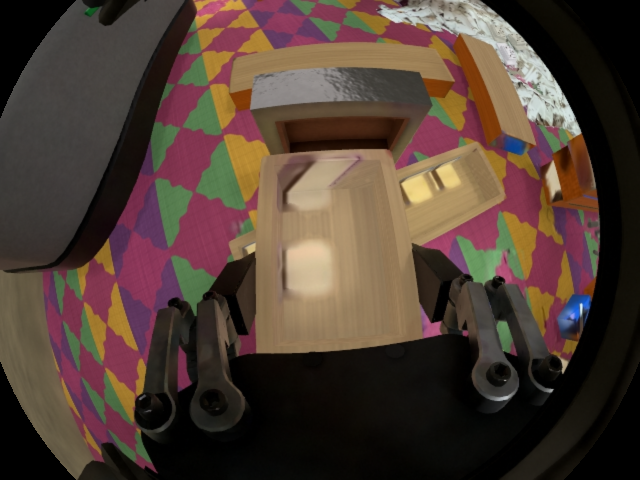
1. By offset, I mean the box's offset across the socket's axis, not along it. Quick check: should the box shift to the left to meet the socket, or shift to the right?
It should shift to the right.
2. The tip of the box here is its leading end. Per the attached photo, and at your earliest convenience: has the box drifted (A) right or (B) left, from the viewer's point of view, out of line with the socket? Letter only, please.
B
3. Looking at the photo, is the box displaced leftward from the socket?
Yes
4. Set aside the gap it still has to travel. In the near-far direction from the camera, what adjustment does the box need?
Move it farther from the camera.
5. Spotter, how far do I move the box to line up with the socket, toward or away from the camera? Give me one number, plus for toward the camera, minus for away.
-6 mm
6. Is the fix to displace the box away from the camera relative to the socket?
Yes
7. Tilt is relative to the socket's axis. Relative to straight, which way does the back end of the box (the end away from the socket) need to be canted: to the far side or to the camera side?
Far side
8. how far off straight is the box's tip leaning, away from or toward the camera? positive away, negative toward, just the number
+11°
